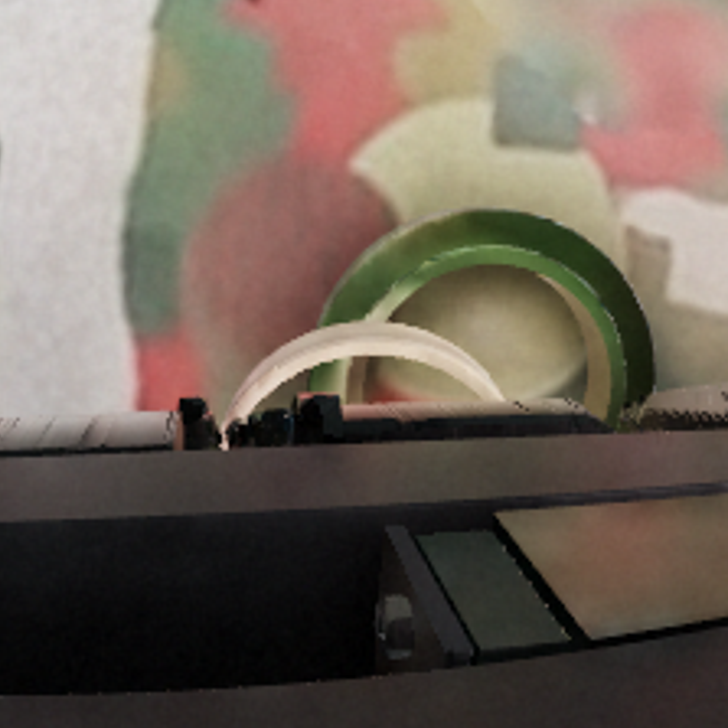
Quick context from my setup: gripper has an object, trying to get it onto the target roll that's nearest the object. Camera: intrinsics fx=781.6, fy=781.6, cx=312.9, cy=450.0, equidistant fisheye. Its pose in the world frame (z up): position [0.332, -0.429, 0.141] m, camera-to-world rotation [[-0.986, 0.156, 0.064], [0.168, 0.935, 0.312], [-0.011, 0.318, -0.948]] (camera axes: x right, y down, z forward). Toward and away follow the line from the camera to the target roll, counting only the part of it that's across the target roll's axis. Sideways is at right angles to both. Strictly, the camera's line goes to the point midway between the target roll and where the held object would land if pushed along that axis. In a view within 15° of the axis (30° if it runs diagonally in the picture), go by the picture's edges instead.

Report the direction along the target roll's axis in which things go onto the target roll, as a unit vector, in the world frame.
[0.00, 0.00, -1.00]

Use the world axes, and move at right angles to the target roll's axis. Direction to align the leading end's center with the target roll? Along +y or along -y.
-y

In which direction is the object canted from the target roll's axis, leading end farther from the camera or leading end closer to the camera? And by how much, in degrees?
closer, 3°

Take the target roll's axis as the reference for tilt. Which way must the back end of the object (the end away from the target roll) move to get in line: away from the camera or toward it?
Toward it

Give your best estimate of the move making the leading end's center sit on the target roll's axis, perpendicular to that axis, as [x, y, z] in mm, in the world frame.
[-23.1, -7.1, 0.0]

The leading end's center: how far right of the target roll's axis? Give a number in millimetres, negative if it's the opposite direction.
-24.1

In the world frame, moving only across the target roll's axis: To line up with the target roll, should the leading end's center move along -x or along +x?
-x

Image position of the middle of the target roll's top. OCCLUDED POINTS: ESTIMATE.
(491, 392)

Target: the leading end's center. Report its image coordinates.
(368, 470)

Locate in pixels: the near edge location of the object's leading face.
(300, 336)

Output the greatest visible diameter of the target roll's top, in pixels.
358 px

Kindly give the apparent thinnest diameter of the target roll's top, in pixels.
341 px

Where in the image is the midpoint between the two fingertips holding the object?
(223, 475)

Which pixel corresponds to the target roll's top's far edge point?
(551, 542)

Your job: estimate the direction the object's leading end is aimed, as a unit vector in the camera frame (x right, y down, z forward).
[0.03, -0.39, 0.92]

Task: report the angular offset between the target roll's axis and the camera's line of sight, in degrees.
19°

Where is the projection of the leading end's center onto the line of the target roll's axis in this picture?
(502, 406)

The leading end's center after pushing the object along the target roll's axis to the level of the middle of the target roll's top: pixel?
(365, 452)
